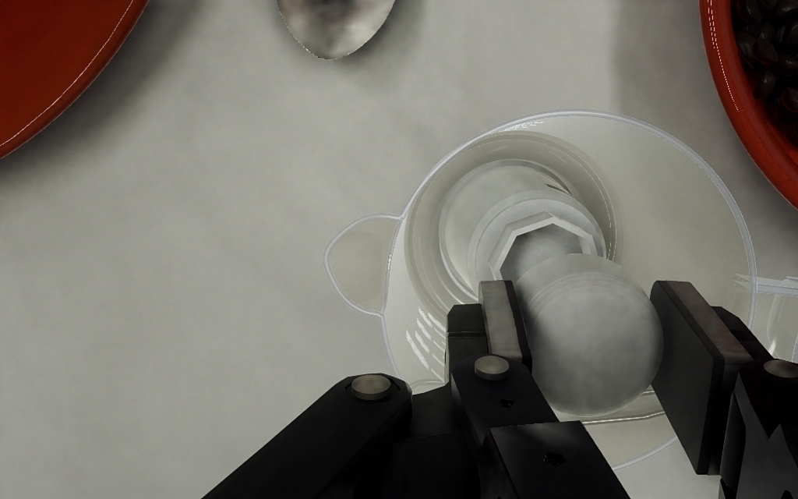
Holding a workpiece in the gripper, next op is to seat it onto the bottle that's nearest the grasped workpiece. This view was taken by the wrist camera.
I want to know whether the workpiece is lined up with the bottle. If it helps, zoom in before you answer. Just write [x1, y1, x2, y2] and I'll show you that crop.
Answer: [370, 130, 680, 440]
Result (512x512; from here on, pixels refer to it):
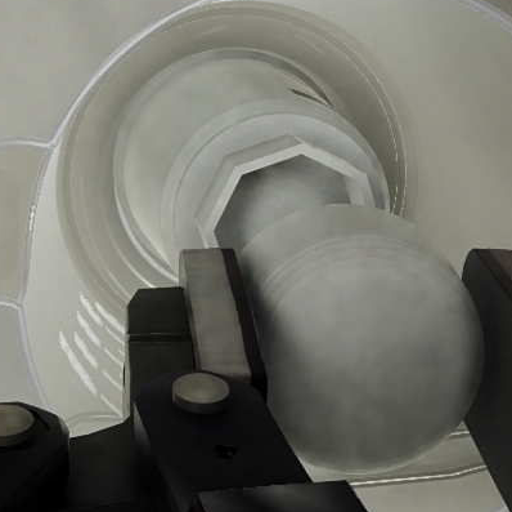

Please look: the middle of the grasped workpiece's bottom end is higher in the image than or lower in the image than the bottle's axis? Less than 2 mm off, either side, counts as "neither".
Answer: lower

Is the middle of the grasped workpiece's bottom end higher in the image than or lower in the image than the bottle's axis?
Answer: lower

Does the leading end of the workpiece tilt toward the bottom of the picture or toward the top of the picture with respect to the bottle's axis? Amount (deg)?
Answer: 2.4° down

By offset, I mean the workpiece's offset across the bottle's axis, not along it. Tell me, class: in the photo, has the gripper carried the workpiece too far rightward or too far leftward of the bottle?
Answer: It has carried it too far rightward.

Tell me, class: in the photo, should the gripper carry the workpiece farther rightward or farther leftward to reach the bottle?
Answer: It should carry it farther leftward.

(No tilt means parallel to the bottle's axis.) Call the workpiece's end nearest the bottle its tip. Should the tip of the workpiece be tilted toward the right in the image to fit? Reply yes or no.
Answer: no
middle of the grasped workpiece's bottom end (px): (339, 329)
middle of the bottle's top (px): (294, 234)
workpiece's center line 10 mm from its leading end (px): (355, 349)
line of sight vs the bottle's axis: 15.9°
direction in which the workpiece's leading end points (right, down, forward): [0.03, -0.13, 0.99]
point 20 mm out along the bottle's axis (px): (323, 266)
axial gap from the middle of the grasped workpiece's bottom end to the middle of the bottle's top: 25.3 mm
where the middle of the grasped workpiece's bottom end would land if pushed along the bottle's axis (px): (300, 282)
